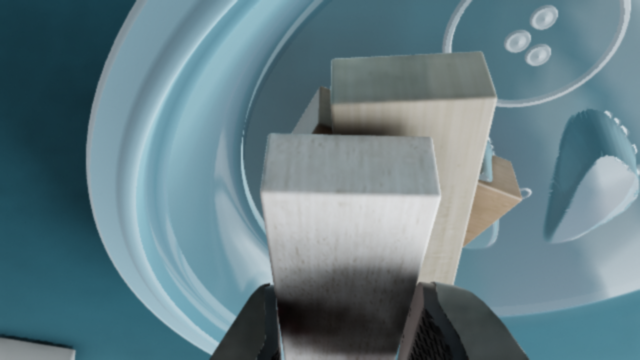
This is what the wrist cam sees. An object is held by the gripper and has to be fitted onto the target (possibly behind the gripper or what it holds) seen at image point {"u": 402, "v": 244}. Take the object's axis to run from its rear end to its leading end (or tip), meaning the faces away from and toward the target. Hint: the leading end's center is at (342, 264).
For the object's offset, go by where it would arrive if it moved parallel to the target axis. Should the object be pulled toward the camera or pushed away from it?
pulled
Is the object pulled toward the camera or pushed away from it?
pushed
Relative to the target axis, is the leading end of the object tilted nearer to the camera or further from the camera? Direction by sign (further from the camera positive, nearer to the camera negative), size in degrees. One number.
-1
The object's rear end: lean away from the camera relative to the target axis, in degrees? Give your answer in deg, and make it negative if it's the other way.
1
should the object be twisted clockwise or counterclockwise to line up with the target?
counterclockwise
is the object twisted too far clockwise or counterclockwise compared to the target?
clockwise
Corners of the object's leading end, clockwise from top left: (267, 131), (432, 135), (385, 340), (291, 338)
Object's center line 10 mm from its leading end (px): (342, 301)
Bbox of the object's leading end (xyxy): [267, 131, 432, 340]
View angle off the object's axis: 59 degrees
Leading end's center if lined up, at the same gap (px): (403, 255)
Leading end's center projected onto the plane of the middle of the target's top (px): (342, 254)
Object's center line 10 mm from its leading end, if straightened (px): (342, 300)
